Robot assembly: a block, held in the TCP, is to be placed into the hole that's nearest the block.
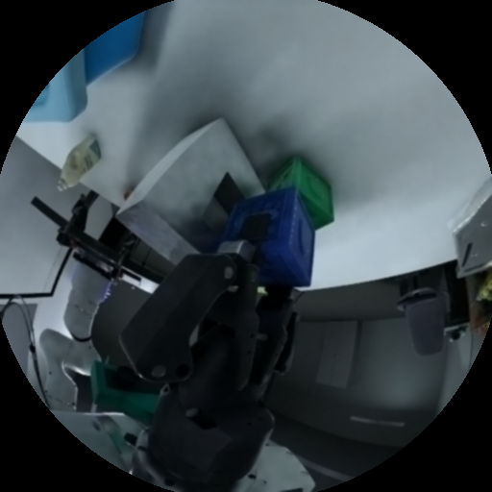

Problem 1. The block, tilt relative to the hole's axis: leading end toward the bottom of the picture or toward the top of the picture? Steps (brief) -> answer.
Leading end at [243, 245]
50 mm back along its center line: [300, 239]
If it were straight, that would be at [302, 243]
The difference has a component of 4.8 px toward the top of the picture
At about 1.4 px/mm, that's 4.8 / 1.4 = 3.4 mm
Its back end leans asin(3.4 / 50) = 4° that way, so its leading end points toward the bottom of the picture
So: down

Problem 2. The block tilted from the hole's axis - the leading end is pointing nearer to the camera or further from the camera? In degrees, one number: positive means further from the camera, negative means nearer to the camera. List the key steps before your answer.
If it were straight, the block would be seen about 58° from end-on
It's seen about 54° from end-on
Its back end leans 58 - 54 = 4° nearer to the camera, so its leading end points further from the camera
So: 4

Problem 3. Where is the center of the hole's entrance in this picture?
[233, 214]

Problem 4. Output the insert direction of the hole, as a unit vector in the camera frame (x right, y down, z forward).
[-0.85, 0.03, 0.52]

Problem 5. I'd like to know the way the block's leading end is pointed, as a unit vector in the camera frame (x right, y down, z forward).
[-0.81, 0.09, 0.58]

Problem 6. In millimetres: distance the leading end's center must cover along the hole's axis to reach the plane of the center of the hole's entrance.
7.0 mm

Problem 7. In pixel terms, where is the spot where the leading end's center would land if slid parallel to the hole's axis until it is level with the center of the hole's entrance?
[236, 246]

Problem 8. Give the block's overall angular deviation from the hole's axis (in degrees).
6 degrees
